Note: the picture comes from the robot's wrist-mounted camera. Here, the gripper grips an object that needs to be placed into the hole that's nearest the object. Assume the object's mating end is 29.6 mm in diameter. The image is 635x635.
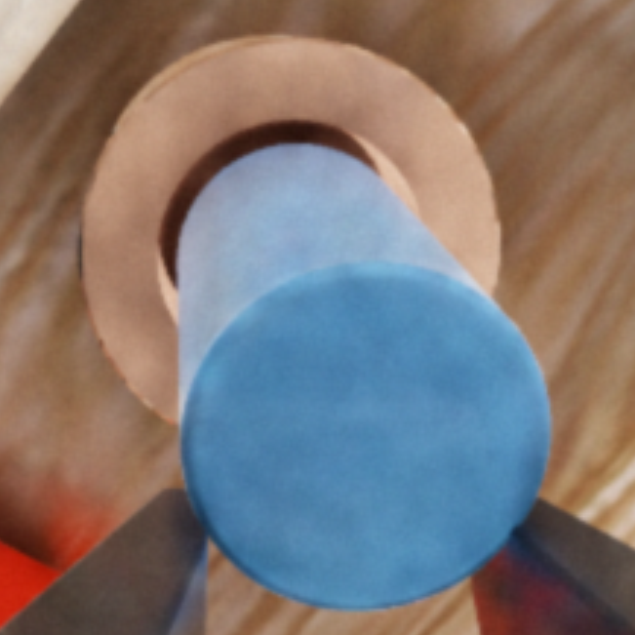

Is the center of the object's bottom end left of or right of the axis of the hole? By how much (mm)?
Left, 0.2 mm
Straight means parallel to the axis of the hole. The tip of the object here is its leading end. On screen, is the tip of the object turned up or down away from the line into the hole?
up
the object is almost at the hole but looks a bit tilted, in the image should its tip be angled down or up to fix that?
its tip should be angled down.
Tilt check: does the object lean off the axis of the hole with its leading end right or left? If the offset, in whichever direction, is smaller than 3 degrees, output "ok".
ok
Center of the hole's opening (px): (292, 257)
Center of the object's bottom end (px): (295, 260)
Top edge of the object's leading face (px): (296, 142)
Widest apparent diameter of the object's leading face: 235 px
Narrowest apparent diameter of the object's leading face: 226 px
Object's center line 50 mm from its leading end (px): (353, 400)
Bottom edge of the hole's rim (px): (292, 387)
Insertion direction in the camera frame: [-0.09, -0.26, 0.96]
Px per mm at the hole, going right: 7.7
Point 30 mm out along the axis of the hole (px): (323, 309)
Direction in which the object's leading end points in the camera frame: [-0.08, -0.31, 0.95]
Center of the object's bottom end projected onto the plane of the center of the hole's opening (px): (291, 254)
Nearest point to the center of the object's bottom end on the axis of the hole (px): (296, 263)
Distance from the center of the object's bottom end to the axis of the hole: 0.4 mm
